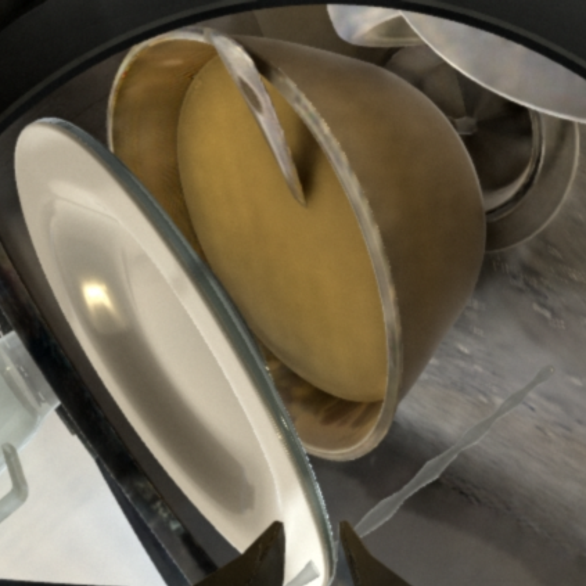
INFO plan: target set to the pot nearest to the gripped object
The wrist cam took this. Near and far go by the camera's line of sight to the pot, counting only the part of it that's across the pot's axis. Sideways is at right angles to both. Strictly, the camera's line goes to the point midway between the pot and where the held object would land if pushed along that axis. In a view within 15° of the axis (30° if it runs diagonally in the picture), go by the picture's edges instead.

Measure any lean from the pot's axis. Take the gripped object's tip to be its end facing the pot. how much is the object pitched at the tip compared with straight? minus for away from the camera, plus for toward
-3°
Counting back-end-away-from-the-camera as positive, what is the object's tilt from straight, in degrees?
-3 degrees
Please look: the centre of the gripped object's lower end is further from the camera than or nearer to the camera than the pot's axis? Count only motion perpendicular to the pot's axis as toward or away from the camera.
Further
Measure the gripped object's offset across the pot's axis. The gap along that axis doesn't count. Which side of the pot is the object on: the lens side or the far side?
the far side
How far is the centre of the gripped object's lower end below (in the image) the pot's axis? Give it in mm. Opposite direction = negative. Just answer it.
26.8
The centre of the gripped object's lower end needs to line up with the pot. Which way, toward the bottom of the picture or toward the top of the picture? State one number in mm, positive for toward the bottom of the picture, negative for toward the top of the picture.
-26.8
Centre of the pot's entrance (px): (214, 264)
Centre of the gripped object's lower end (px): (195, 346)
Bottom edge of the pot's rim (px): (314, 450)
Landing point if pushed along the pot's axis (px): (239, 320)
